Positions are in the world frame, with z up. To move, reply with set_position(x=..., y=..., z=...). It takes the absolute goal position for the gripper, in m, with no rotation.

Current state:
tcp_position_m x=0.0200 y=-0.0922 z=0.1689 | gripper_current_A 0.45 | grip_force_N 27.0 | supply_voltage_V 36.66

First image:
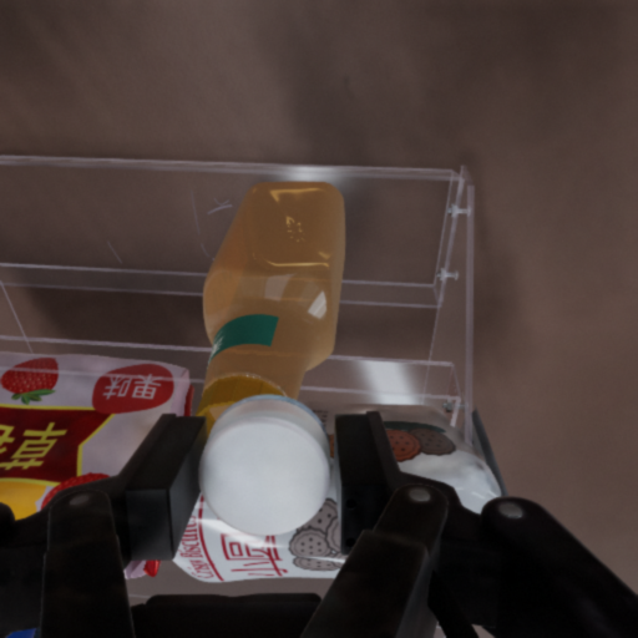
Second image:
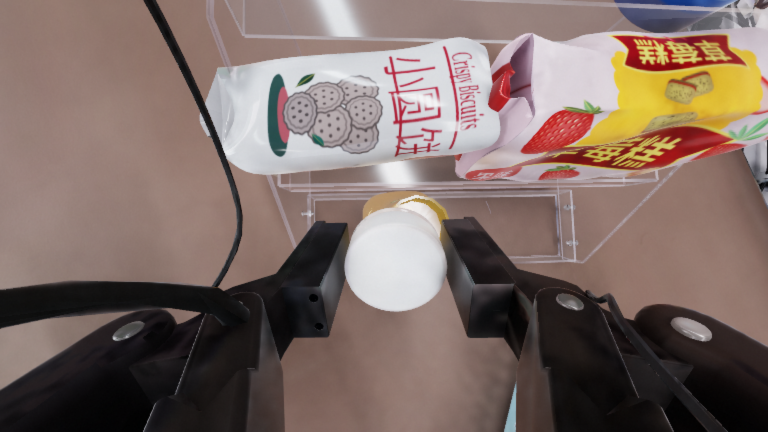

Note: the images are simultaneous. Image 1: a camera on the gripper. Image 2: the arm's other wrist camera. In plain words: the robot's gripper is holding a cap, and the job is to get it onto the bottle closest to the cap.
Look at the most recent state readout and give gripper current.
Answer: 0.45 A
